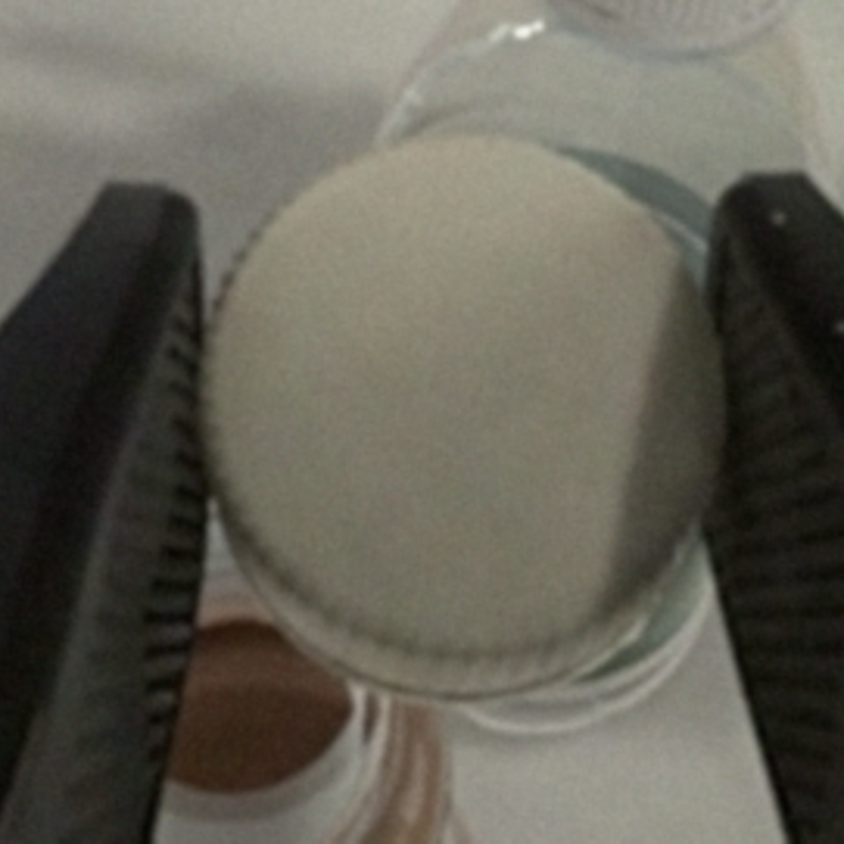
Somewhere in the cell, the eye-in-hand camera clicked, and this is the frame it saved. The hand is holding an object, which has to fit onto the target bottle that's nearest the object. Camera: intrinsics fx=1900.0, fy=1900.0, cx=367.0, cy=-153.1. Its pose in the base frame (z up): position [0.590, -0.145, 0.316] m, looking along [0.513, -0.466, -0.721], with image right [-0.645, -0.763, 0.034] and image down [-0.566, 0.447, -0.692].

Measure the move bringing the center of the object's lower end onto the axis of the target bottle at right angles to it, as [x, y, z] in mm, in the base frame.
[9.9, 11.2, 0.0]
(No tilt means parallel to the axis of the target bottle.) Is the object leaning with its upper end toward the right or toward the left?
Its upper end is leaning toward the left.
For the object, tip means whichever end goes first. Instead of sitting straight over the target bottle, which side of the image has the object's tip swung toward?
Right
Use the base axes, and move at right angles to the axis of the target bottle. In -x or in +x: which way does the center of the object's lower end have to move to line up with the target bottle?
+x
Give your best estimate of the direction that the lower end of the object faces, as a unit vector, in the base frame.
[0.12, -0.16, -0.98]
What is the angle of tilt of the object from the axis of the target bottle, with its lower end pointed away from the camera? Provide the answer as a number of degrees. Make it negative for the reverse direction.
12
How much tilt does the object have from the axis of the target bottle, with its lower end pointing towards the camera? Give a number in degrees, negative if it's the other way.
-12
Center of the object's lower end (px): [453, 444]
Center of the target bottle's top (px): [233, 651]
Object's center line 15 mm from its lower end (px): [460, 375]
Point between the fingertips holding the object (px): [454, 291]
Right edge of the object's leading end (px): [697, 454]
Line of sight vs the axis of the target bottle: 21°
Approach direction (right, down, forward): [-0.03, 0.69, 0.72]
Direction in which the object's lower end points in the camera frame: [0.01, 0.54, 0.84]
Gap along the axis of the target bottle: 36.0 mm
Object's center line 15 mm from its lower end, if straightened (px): [470, 326]
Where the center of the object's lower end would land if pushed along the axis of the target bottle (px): [423, 657]
